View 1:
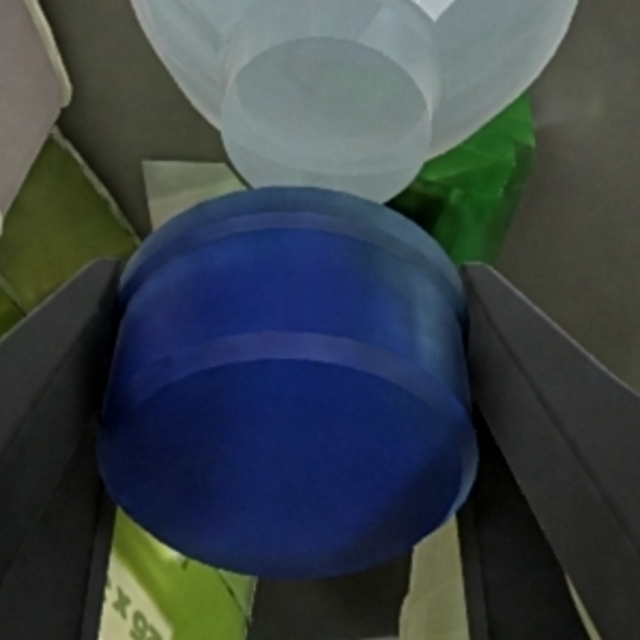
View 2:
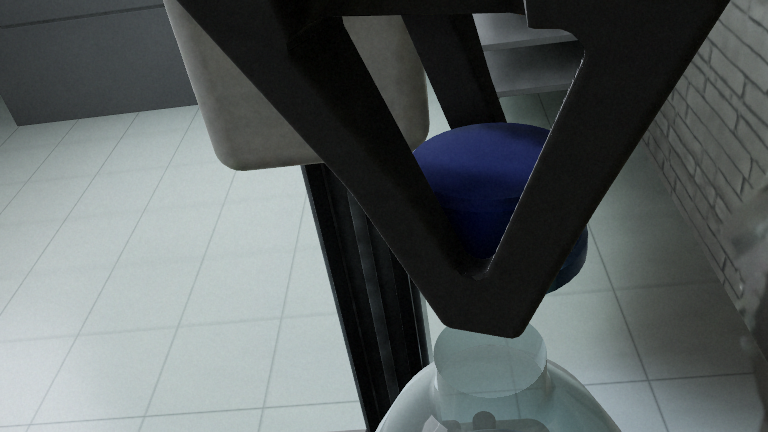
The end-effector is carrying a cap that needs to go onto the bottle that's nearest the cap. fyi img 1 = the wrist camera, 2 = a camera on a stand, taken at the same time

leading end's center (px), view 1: [291, 329]
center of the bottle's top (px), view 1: [325, 130]
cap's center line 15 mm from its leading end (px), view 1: [287, 439]
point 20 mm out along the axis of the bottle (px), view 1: [310, 231]
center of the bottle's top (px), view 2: [489, 351]
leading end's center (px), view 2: [494, 246]
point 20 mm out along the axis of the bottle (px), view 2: [485, 288]
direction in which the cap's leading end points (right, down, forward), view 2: [0.12, 0.84, 0.52]
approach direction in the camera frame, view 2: [0.14, 0.79, 0.59]
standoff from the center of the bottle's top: 33 mm
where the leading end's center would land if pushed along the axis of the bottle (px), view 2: [499, 355]
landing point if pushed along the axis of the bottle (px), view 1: [319, 147]

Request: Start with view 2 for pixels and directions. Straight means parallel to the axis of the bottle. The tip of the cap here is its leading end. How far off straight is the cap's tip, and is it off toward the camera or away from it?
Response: 5°, toward the camera

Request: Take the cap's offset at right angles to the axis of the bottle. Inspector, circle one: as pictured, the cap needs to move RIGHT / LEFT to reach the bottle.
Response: Left

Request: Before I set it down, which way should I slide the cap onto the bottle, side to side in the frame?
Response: Left

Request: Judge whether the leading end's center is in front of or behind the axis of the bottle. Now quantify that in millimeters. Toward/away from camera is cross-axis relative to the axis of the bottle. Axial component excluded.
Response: 1 mm in front

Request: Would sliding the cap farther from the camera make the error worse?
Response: No

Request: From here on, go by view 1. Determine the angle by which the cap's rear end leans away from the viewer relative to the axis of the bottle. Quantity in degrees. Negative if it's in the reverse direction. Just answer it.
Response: -1

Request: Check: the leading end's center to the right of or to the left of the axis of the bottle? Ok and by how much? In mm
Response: 0 mm
